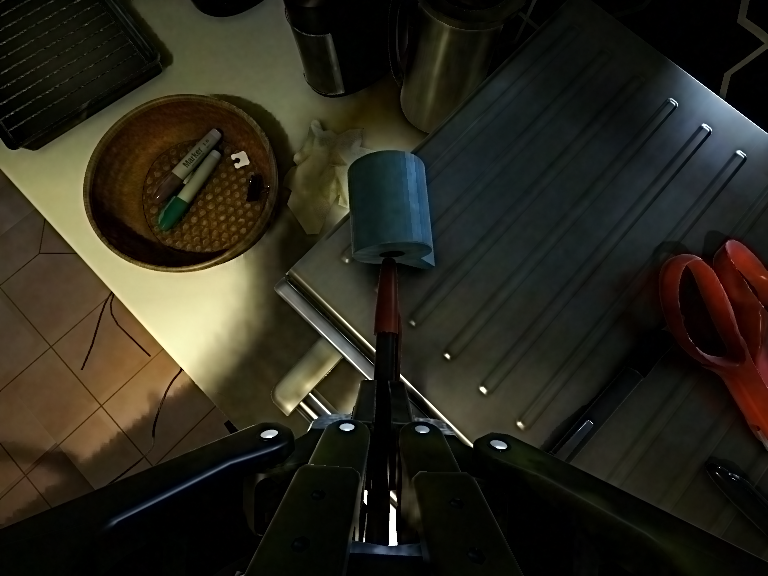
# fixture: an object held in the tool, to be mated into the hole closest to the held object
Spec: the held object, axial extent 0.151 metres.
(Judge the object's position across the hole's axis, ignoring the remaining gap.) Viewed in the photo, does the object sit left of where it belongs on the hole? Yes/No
Yes

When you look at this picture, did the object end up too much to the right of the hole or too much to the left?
left

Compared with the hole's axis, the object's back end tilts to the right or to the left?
left

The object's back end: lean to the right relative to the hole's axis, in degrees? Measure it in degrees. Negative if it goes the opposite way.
-6

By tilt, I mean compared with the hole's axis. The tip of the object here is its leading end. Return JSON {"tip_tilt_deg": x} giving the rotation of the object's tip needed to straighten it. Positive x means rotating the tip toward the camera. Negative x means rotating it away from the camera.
{"tip_tilt_deg": 14}

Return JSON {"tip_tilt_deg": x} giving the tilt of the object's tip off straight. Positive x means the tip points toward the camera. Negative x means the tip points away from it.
{"tip_tilt_deg": -14}
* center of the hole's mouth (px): (392, 254)
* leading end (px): (389, 260)
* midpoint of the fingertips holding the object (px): (382, 404)
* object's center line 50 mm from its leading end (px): (384, 364)
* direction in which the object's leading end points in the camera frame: [0.05, -0.92, 0.38]
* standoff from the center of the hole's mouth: 2.3 mm
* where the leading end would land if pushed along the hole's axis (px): (388, 255)
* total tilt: 15°
